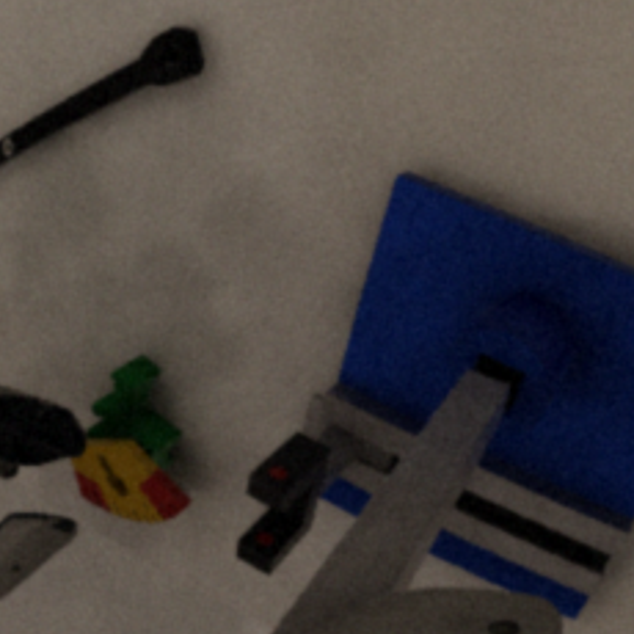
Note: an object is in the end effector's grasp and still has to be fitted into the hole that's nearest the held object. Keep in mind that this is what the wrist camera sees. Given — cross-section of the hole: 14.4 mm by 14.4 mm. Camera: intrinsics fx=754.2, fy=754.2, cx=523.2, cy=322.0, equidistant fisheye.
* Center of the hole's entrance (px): (494, 384)
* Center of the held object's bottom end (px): (483, 396)
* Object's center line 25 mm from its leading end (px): (459, 434)
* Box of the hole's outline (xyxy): [464, 354, 524, 414]
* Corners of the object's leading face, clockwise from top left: (467, 368), (511, 383), (499, 423), (456, 408)
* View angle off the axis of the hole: 29°
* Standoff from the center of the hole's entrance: 9.7 mm
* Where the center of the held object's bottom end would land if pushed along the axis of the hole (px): (492, 383)
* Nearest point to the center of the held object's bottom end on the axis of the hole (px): (484, 397)
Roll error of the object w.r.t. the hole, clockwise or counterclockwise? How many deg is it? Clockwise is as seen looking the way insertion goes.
5° counterclockwise
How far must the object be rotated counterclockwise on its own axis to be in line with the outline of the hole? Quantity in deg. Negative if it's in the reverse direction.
-5
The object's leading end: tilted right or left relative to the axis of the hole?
Left
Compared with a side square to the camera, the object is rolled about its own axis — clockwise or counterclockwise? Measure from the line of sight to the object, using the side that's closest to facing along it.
Counterclockwise
